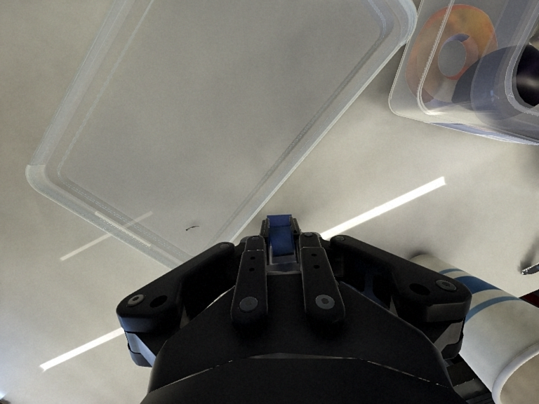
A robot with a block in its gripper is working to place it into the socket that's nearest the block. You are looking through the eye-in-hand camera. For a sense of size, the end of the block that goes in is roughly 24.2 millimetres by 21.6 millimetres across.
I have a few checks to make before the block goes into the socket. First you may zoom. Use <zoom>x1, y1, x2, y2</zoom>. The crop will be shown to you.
<zoom>240, 180, 340, 280</zoom>
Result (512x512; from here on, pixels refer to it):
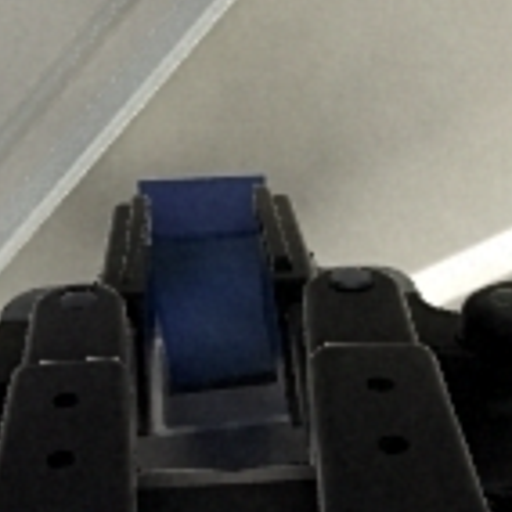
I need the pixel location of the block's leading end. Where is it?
(222, 345)
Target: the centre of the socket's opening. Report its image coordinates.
(229, 374)
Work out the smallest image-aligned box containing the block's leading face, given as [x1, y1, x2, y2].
[164, 306, 288, 390]
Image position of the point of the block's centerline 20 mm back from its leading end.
(210, 246)
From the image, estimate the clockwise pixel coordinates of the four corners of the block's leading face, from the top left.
(164, 320), (266, 306), (288, 374), (171, 390)
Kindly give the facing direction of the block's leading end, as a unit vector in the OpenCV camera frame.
[0.13, 0.95, 0.28]
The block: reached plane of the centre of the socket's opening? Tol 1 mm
no
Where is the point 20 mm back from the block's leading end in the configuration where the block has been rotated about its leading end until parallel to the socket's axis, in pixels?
(212, 246)
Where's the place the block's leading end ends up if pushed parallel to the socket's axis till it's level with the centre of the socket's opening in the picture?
(224, 359)
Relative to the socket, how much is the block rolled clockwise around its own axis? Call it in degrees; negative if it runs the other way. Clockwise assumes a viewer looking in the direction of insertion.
-1
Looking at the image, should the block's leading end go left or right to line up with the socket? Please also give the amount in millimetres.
0.6 mm right
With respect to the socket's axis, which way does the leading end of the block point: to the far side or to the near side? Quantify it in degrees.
0°
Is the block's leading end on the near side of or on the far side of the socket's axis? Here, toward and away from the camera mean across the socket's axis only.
far side
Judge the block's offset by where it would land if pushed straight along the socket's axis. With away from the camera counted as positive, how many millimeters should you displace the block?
-5.0 mm
